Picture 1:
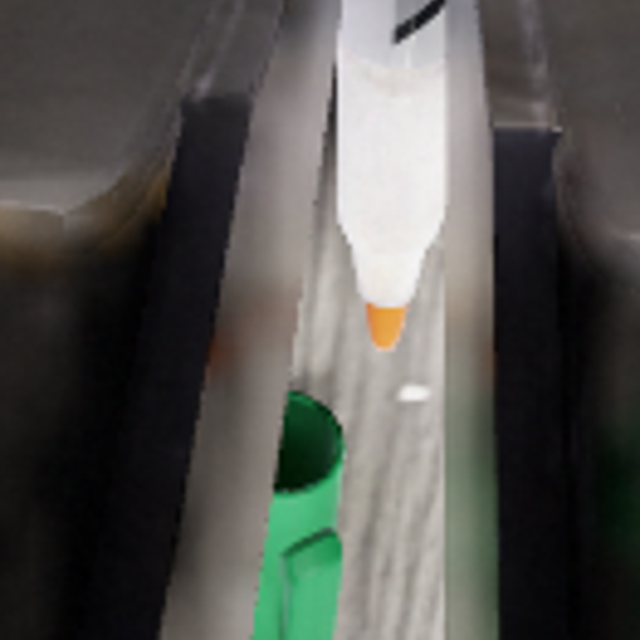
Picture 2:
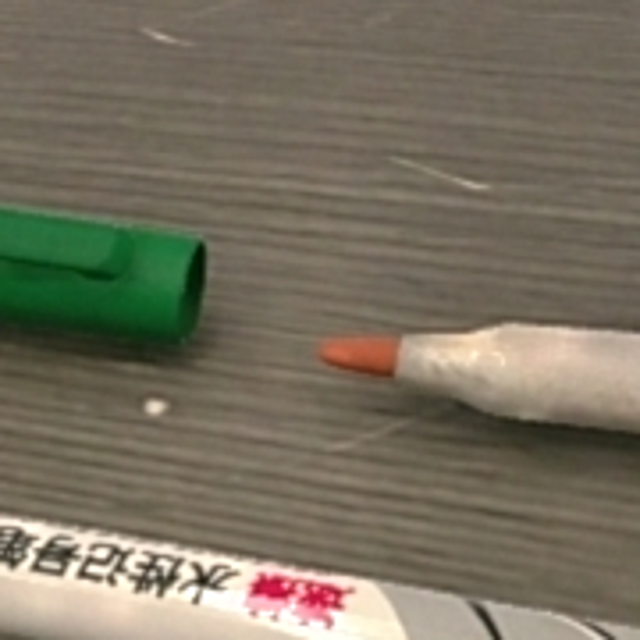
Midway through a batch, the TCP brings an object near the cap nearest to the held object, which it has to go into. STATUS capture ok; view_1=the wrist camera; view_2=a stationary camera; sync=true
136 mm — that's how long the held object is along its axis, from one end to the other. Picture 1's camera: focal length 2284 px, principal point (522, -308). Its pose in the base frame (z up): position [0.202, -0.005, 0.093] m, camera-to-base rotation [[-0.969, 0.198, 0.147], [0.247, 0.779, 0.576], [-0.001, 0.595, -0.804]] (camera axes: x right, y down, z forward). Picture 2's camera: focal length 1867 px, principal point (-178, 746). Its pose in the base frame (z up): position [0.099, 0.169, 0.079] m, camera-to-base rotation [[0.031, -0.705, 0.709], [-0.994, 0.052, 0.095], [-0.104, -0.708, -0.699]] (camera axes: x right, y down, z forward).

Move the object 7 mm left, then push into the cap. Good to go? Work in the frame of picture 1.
No. Tilt the object's tail end 4° right, pivoting on its leading end. Then make that move, and slide it straight in.
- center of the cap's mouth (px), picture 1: (280, 442)
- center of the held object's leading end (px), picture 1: (384, 344)
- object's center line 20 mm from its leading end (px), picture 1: (392, 175)
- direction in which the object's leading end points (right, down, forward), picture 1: [-0.07, 0.80, 0.60]
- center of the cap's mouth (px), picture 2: (193, 292)
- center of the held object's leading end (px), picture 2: (318, 351)
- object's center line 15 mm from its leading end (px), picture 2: (486, 368)
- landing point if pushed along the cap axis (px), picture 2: (172, 330)
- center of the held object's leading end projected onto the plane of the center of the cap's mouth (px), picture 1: (367, 451)
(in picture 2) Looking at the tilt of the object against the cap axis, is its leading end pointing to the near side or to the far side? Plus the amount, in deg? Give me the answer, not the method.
near side, 3°
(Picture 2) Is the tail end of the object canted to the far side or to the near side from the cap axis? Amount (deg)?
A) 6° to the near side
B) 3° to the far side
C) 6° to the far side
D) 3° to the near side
B
